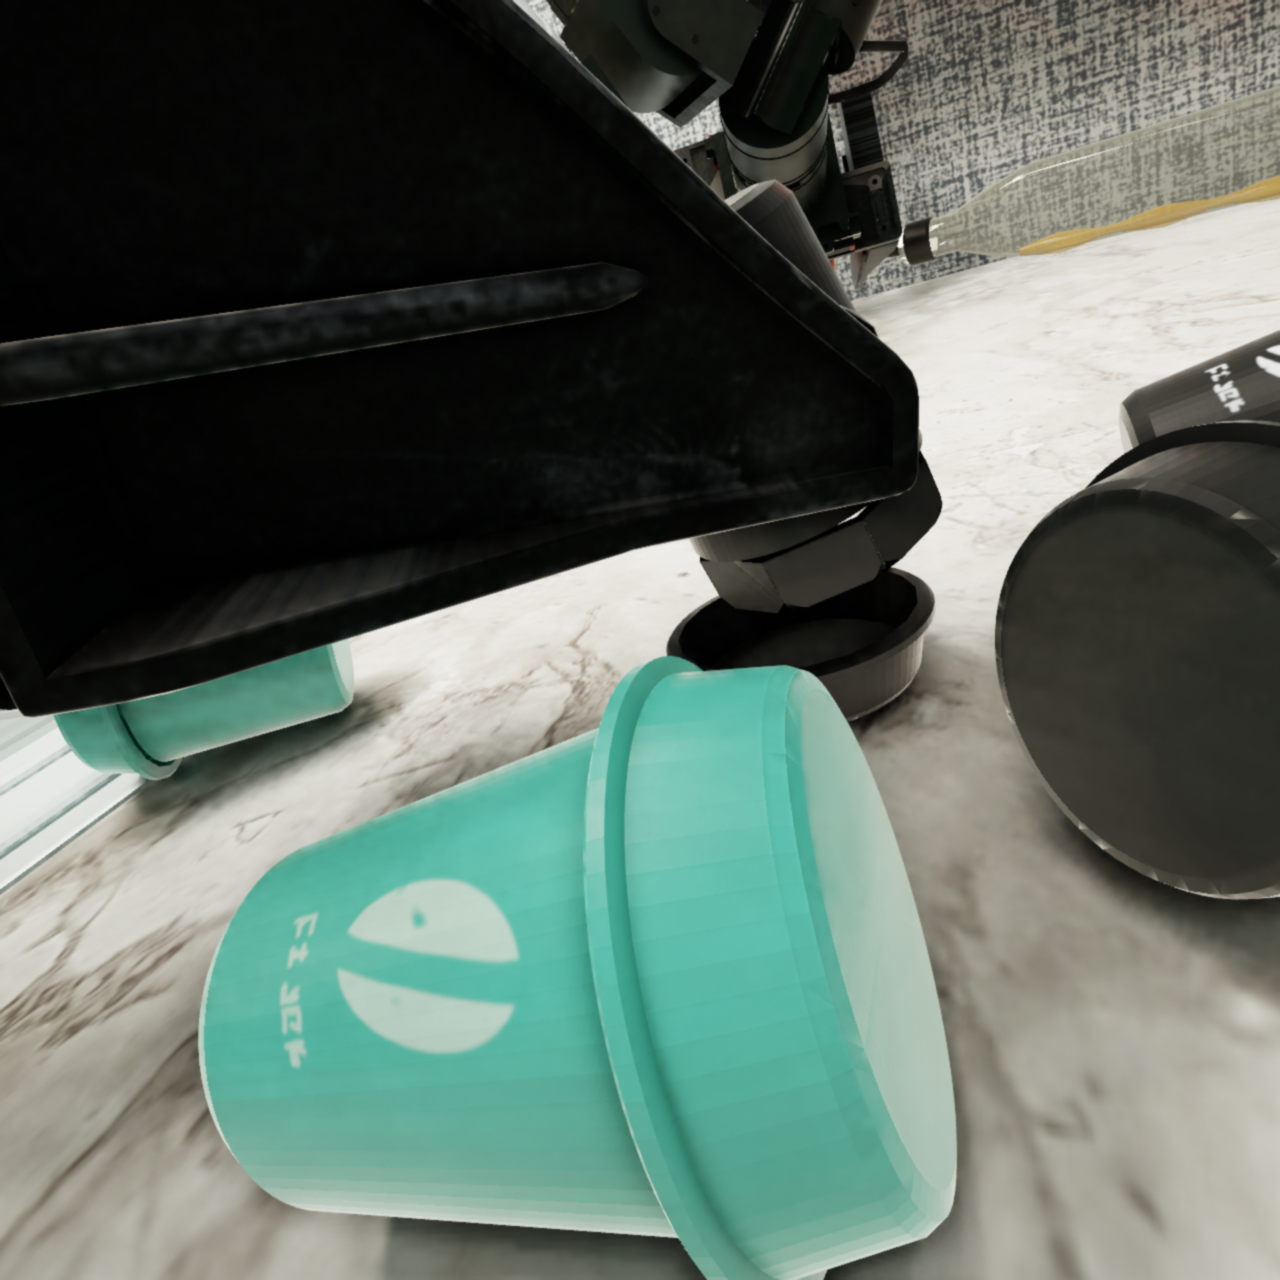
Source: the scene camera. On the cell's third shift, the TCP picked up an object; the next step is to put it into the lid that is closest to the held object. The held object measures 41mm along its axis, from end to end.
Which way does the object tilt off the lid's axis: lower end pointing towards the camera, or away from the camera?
away
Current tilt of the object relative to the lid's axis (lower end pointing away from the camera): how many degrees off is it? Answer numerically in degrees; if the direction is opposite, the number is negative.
6.2
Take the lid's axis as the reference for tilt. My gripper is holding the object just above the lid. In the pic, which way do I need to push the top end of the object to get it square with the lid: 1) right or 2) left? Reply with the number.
1
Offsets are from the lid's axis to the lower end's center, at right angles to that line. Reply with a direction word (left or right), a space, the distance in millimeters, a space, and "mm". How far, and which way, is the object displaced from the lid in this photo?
right 6.3 mm
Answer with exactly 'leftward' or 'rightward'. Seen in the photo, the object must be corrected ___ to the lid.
leftward
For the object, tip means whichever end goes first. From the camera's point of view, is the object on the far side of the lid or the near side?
The near side
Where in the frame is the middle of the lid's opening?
(793, 614)
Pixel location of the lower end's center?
(827, 541)
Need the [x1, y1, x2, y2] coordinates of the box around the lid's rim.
[679, 567, 917, 672]
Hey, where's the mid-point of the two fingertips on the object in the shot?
(840, 331)
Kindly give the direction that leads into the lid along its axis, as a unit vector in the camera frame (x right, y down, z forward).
[0.27, 0.89, 0.38]
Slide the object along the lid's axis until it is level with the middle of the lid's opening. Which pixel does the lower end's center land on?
(841, 608)
